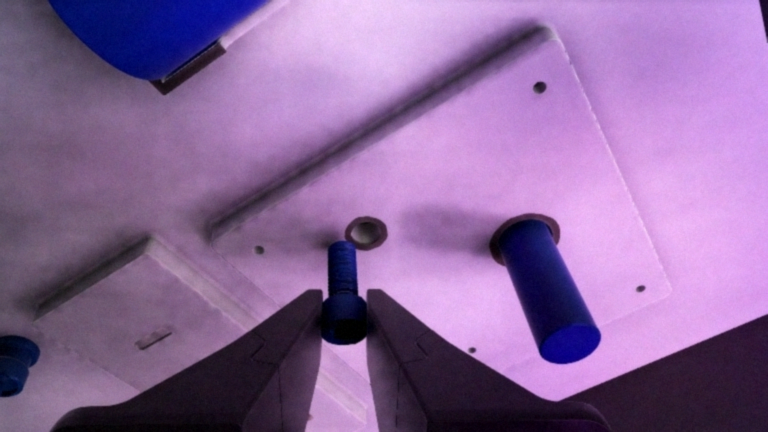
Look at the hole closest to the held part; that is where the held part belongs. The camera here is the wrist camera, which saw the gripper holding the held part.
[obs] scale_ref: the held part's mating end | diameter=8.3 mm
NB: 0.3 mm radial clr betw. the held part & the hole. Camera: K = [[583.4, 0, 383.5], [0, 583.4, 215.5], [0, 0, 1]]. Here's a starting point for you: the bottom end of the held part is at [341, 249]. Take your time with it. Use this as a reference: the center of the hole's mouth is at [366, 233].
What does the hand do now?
Swing the held part's tail end 8° nearer to the camera, pivoting on its leading end. Move the held part 7.5 mm to the right and 2.1 mm nearer to the camera. Then guide it straight in.
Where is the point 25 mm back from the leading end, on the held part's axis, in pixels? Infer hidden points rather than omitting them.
[344, 322]
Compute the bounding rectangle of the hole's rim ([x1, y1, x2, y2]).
[351, 222, 381, 245]
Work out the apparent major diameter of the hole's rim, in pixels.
30 px
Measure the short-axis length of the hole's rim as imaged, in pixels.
23 px
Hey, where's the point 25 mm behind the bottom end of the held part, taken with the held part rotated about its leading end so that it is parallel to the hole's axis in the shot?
[345, 314]
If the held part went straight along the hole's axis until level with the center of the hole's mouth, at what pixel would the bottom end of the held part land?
[341, 241]
